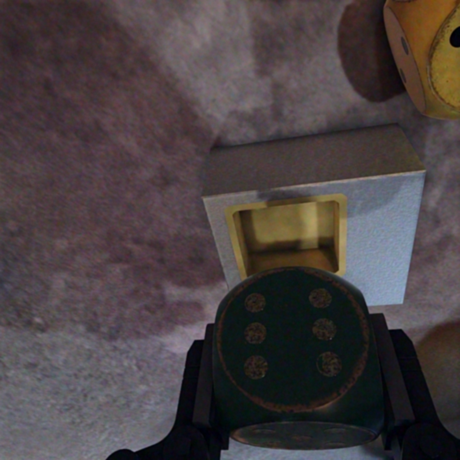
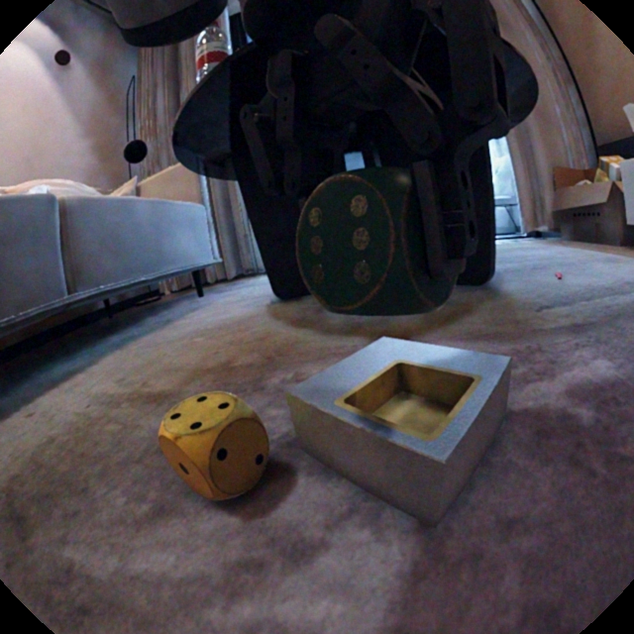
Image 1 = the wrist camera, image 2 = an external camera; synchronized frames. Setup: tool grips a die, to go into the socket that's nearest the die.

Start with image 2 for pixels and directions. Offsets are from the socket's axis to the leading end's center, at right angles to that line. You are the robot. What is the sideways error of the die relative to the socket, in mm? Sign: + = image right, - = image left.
-9.6 mm
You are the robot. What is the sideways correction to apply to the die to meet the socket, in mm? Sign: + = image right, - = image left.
+9.6 mm
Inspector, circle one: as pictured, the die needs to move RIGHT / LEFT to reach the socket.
Right
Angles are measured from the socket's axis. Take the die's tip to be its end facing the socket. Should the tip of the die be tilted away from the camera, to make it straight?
Yes
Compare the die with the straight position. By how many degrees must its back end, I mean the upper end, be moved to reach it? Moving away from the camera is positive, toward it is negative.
-8°
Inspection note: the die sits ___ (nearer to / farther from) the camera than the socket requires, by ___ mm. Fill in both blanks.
Nearer to, 14.0 mm
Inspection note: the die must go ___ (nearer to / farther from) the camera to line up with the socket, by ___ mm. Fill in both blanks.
Farther from, 14.0 mm
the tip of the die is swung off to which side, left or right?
left
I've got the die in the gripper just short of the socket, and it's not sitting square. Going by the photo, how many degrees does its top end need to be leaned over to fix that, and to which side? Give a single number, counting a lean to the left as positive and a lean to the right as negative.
6°
